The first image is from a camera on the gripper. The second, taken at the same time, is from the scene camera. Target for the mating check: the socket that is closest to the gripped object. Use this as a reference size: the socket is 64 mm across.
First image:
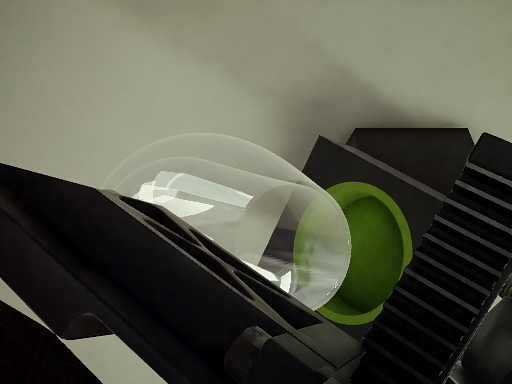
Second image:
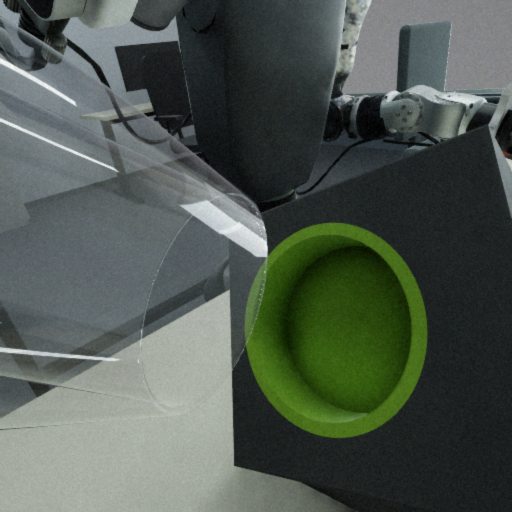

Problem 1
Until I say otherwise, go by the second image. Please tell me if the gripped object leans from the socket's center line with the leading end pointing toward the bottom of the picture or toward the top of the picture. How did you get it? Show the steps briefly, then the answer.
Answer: Leading end at [193, 293]
30 mm back along its center line: [71, 255]
If it were straight, that would be at [71, 279]
The difference has a component of 25.7 px toward the top of the picture
At about 4.93 px/mm, that's 25.7 / 4.93 = 5.2 mm
Its rear end leans asin(5.2 / 30) = 10° that way, so its leading end points toward the bottom of the picture
Answer: Down
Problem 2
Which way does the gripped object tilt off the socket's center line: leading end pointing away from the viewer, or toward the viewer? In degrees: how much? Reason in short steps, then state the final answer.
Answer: If it were straight, the gripped object would be seen about 53° from end-on
It's seen about 62° from end-on
Its rear end leans 62 - 53 = 9° away from the viewer, so its leading end points toward the viewer
Answer: 9 deg toward
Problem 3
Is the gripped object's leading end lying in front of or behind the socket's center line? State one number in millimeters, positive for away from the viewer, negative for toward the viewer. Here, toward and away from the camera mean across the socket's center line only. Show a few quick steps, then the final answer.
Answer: The second image: leading end at [193, 293], socket at [318, 323]
The first image: leading end at [288, 246], socket at [346, 251]
Let g be the gap along the axis, d the offset away from the second image's camera, and s the offset downward in the second image
s ≈ -5.8 mm
In the second image it looks 31.8 mm out along the axis: 0.55 g + 0.84 d + 0.03 s = 31.8
In the first image it looks 24.5 mm out along the axis: 0.58 g - 0.49 d + 0.65 s = 24.5
Solving: g = 52.1 mm, d = 4.0 mm
Answer: +4.0
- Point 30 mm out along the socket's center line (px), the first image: [309, 247]
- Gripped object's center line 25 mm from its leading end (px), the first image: [256, 242]
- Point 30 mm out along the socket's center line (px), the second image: [261, 320]
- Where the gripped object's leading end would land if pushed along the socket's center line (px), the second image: [310, 306]
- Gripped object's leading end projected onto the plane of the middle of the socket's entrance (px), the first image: [357, 253]
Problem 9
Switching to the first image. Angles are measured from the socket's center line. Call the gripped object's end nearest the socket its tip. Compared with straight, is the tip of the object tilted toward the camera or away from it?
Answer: The tip is tilted 13° away from the camera.
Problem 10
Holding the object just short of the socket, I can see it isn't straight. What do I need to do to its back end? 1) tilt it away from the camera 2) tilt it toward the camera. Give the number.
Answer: 1
